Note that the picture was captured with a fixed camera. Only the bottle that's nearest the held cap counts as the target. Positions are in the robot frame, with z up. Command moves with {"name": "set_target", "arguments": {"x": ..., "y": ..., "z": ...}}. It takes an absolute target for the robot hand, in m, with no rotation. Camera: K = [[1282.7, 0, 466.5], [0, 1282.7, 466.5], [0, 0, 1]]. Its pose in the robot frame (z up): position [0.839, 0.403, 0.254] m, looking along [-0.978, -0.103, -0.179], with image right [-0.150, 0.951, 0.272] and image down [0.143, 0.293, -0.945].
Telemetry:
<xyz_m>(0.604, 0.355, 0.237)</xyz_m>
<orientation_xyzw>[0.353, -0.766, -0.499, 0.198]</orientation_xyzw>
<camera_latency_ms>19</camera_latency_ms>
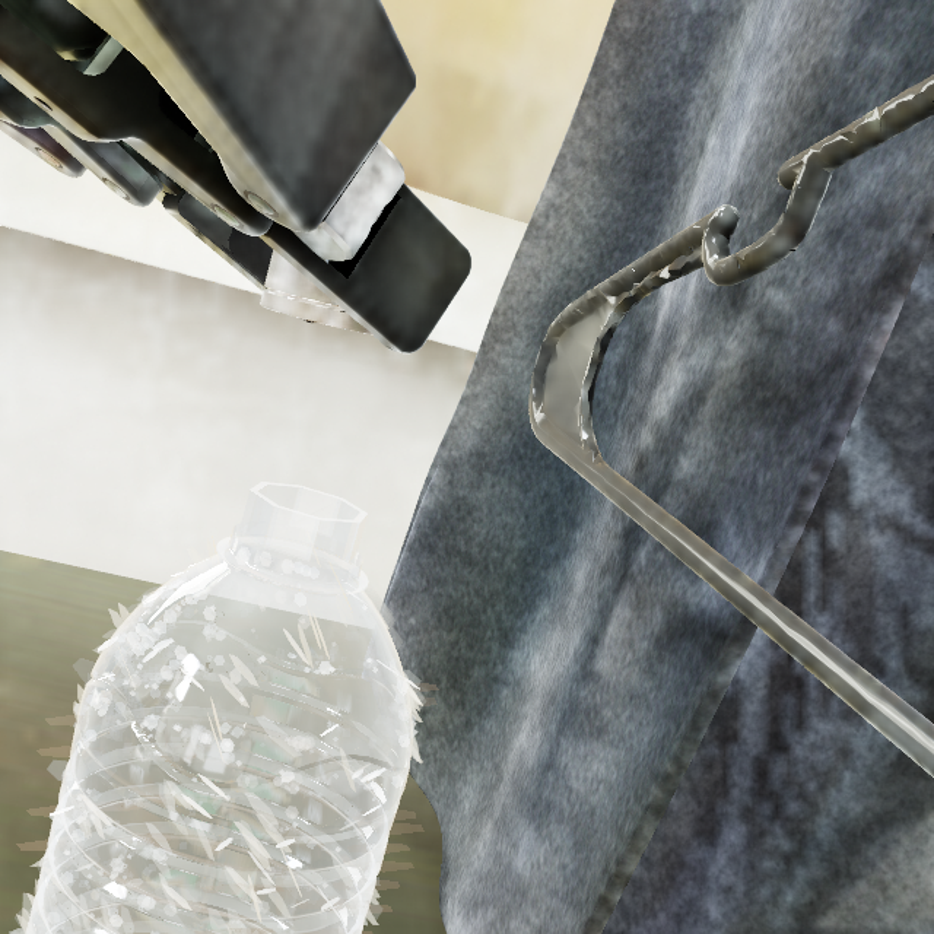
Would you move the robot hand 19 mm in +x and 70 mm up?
{"name": "set_target", "arguments": {"x": 0.623, "y": 0.355, "z": 0.307}}
